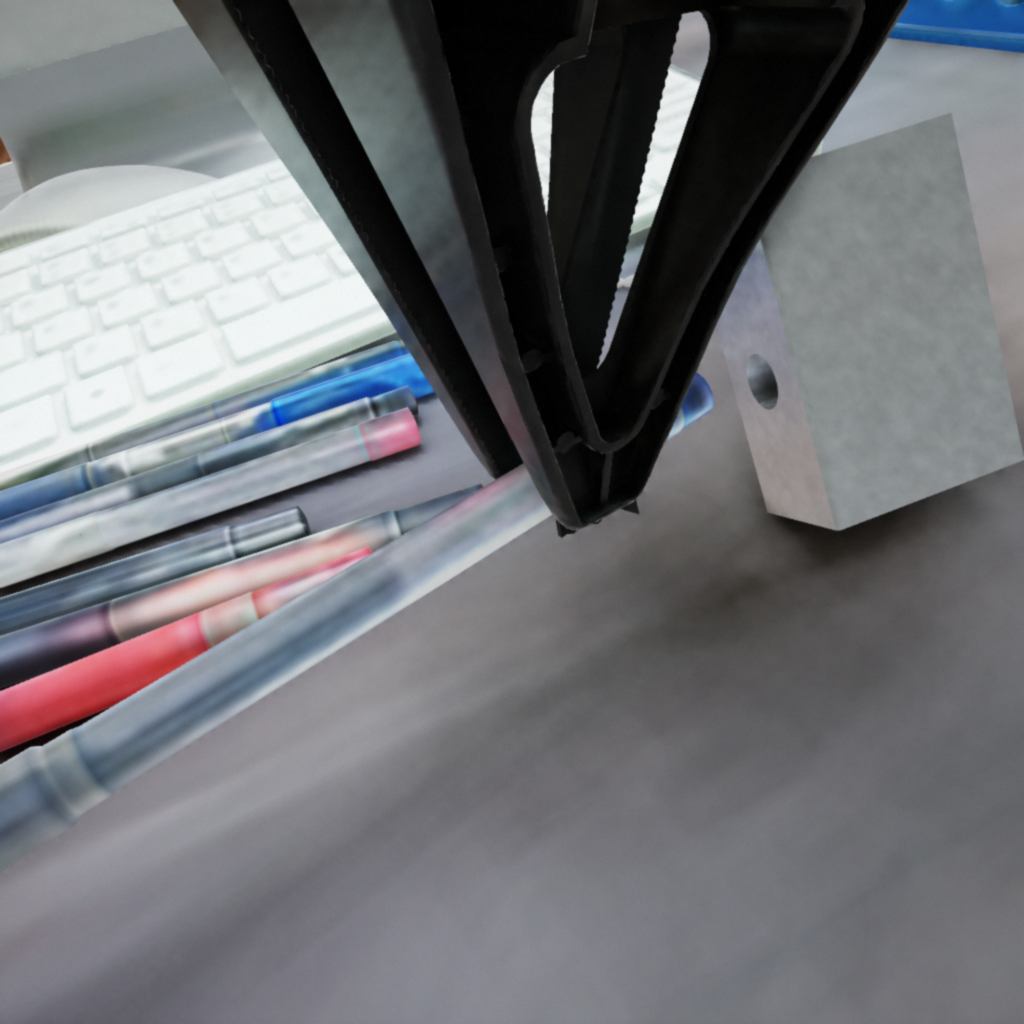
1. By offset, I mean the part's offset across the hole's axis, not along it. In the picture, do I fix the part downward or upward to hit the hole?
Fix it downward in the picture.

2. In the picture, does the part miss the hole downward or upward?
It misses upward in the picture.

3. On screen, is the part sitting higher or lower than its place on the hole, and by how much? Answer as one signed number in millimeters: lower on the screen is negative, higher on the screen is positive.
+2.0 mm

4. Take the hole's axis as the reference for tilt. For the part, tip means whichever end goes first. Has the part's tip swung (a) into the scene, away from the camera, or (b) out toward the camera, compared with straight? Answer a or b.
a

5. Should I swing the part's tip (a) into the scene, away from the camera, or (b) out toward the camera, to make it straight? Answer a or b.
b

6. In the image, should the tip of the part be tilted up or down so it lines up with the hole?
down

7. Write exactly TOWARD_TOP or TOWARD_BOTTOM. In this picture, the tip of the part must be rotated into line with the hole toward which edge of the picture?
TOWARD_BOTTOM

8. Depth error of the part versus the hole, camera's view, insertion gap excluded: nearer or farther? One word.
nearer

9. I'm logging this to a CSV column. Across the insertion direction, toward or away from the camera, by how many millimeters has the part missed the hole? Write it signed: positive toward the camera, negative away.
1.7

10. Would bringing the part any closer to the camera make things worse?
Yes
